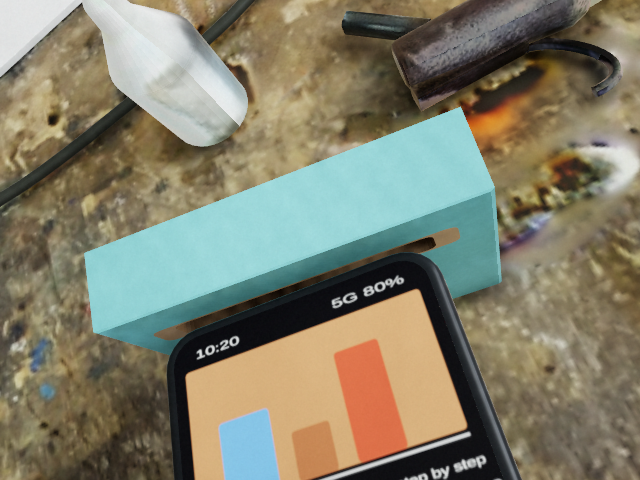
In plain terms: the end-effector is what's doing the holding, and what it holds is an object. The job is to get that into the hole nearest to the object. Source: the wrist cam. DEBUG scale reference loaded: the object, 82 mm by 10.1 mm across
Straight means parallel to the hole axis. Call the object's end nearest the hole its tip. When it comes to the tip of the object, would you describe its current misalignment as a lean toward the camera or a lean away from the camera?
Away
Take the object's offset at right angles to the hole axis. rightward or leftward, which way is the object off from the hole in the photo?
leftward
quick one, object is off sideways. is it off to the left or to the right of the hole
to the left
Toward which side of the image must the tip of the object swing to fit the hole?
Left
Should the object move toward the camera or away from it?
away
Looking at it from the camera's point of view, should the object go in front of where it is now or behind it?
behind
